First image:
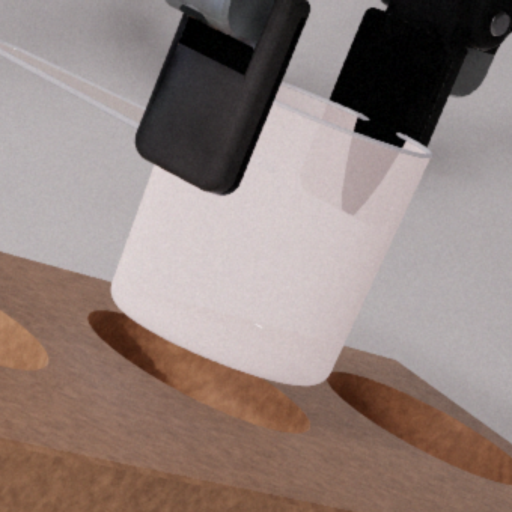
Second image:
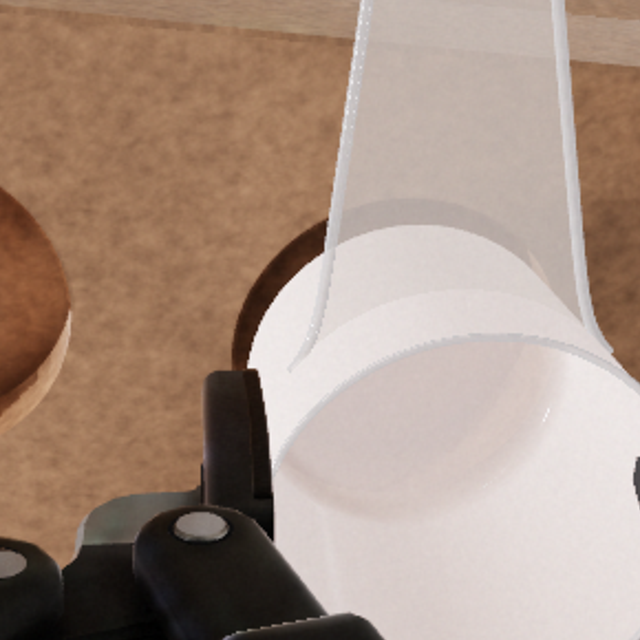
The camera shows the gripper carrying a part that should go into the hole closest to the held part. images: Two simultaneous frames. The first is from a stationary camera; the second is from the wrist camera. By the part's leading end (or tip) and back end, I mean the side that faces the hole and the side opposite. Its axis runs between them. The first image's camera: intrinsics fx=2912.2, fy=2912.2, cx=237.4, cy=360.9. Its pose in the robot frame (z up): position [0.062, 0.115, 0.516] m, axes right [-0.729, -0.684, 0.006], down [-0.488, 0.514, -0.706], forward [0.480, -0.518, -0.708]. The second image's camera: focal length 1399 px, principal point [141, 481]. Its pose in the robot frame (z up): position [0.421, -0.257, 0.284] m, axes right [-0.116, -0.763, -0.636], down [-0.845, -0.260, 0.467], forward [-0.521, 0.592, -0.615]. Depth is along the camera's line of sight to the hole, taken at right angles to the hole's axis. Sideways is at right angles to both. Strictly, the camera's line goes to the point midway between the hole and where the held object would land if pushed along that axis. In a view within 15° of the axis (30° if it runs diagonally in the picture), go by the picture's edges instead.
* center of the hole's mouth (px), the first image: [199, 370]
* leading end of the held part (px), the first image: [215, 342]
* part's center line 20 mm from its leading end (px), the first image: [255, 244]
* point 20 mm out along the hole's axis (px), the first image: [247, 277]
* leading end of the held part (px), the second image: [403, 373]
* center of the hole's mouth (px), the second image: [393, 353]
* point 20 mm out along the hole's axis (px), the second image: [419, 421]
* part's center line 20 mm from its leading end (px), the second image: [428, 433]
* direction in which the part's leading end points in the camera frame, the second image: [0.01, -0.45, 0.89]
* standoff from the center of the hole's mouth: 6 mm
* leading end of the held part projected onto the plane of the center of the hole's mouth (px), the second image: [396, 353]
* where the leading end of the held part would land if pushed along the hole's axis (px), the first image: [200, 371]

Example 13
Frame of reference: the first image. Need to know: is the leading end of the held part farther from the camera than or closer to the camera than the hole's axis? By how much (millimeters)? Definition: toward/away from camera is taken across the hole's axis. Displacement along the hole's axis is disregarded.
0 mm

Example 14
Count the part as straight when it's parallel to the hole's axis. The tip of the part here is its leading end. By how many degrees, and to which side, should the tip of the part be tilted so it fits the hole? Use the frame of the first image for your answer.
5° to the left

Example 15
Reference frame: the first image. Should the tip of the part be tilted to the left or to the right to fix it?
The tip should be tilted to the left.

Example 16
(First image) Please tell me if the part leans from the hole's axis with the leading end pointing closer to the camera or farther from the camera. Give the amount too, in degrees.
2° closer

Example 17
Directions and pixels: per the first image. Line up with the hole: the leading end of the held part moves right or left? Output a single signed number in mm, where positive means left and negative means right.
0
